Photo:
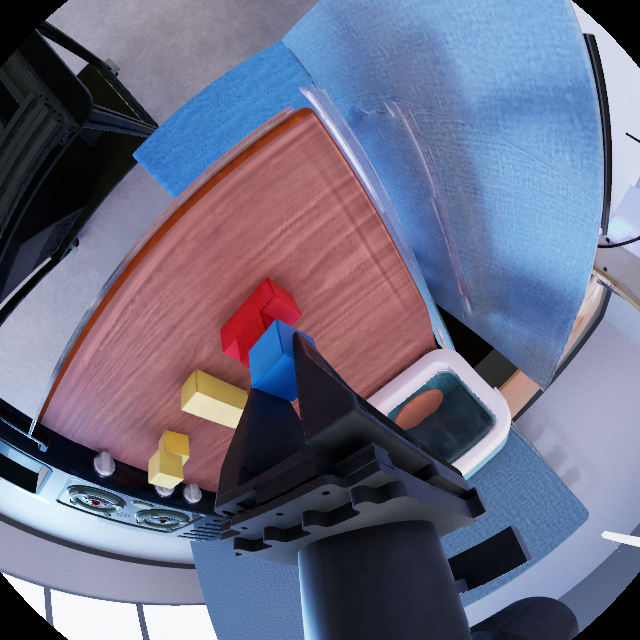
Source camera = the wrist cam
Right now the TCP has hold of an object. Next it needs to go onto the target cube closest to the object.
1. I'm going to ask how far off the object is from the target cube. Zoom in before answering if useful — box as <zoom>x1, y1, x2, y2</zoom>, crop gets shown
<zoom>200, 230, 360, 390</zoom>
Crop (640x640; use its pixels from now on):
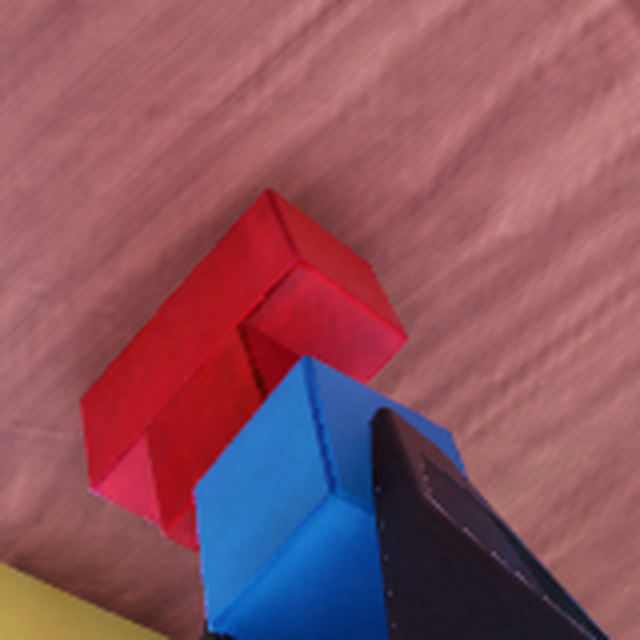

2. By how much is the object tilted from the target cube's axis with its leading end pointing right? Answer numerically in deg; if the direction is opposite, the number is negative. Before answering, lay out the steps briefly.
Leading end at (321, 458)
20 mm back along its center line: (343, 553)
If it were straight, that would be at (355, 547)
The difference has a component of 13.4 px left
At about 7.24 px/mm, that's 13.4 / 7.24 = 1.9 mm
Its back end leans asin(1.9 / 20) = 5° that way, so its leading end points right
=> 5

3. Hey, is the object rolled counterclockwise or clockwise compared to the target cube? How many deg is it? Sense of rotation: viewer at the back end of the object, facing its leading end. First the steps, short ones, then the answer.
Across its leading end, its midline runs from (266, 520) to (382, 391)
Matched to the target cube, that would run from (258, 516) to (390, 396)
So it's rolled about 6° counterclockwise
=> 6° counterclockwise

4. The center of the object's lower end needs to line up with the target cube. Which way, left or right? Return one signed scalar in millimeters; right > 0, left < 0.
-8.3

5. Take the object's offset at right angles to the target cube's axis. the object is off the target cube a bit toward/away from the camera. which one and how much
toward, 14.5 mm

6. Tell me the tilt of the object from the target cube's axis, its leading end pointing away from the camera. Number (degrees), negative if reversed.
-1

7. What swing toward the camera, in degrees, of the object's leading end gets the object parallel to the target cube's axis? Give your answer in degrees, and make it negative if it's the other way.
-1
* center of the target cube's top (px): (285, 514)
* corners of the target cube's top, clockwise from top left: (275, 411), (408, 492), (294, 603), (157, 536)
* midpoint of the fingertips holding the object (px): (339, 497)
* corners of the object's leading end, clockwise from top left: (304, 349), (453, 430), (337, 551), (189, 486)
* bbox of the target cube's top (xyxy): [157, 411, 408, 603]
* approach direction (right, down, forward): [-0.34, -0.54, 0.77]
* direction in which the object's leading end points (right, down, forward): [-0.25, -0.58, 0.77]
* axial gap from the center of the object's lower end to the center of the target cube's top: 6.6 mm
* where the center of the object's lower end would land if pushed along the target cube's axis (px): (312, 433)
